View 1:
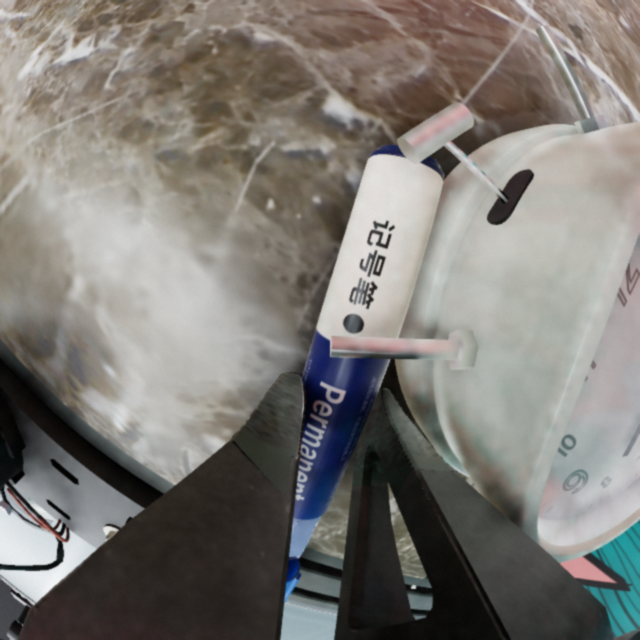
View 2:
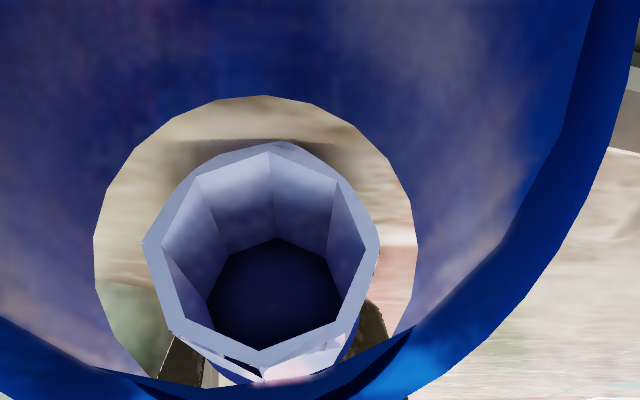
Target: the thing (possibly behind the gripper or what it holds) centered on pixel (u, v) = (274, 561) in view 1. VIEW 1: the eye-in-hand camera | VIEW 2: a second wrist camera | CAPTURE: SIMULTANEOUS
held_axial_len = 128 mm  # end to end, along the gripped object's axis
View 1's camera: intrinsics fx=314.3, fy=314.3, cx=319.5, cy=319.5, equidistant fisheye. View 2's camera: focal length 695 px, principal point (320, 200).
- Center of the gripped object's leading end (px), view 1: (282, 541)
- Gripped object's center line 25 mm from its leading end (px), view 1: (297, 501)
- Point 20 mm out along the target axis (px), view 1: (286, 535)
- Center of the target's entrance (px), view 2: (257, 243)
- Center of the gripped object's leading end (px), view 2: (262, 247)
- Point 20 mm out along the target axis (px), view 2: (265, 294)
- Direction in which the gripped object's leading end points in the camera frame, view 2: [0.03, -0.30, -0.95]
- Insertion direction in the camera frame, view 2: [0.05, -0.28, -0.96]
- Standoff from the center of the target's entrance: 12 mm
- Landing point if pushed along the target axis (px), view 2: (256, 203)
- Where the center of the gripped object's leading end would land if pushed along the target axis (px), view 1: (275, 557)

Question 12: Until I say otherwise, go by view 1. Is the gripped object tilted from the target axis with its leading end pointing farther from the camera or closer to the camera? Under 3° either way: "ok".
ok

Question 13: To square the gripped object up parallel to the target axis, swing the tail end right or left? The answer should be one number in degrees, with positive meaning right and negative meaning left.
1

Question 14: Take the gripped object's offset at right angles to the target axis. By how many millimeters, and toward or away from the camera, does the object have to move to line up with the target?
2 mm toward the camera.

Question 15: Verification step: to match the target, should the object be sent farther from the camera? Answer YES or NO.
NO

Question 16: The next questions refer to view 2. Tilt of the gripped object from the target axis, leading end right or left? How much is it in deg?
1° left

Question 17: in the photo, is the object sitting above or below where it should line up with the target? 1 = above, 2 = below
1

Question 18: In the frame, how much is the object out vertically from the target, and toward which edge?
2 mm, toward the top edge
